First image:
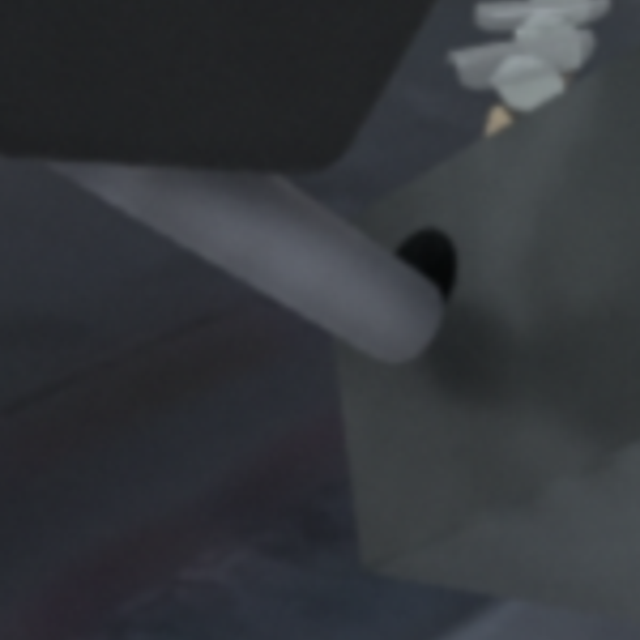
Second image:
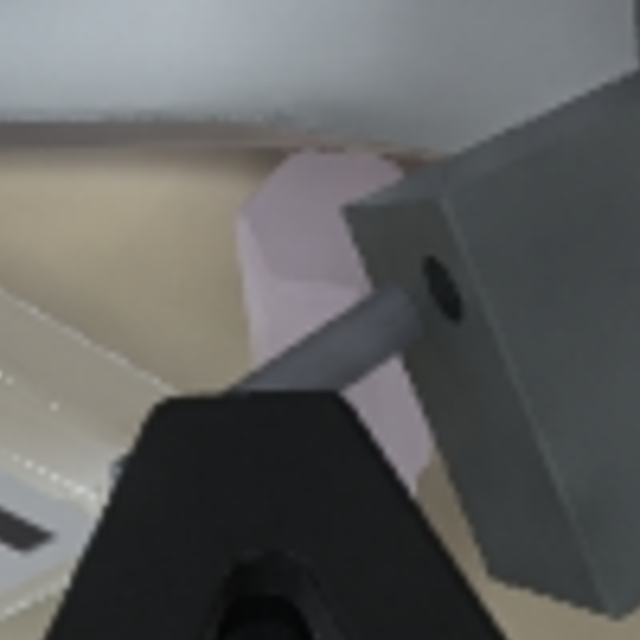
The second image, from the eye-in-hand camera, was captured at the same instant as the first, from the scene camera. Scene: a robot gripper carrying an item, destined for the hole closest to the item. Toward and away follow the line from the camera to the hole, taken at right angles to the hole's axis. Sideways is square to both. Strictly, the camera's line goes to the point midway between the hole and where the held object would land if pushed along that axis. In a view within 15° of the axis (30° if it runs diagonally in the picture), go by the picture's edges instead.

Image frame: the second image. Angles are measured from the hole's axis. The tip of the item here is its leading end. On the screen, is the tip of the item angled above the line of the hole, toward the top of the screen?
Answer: Yes
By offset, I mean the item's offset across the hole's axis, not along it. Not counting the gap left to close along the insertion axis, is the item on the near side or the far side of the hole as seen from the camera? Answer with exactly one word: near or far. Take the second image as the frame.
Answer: far
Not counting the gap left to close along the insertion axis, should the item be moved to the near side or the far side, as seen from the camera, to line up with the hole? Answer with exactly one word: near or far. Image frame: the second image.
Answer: near
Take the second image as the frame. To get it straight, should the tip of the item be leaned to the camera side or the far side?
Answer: Lean it 7° to the camera side.
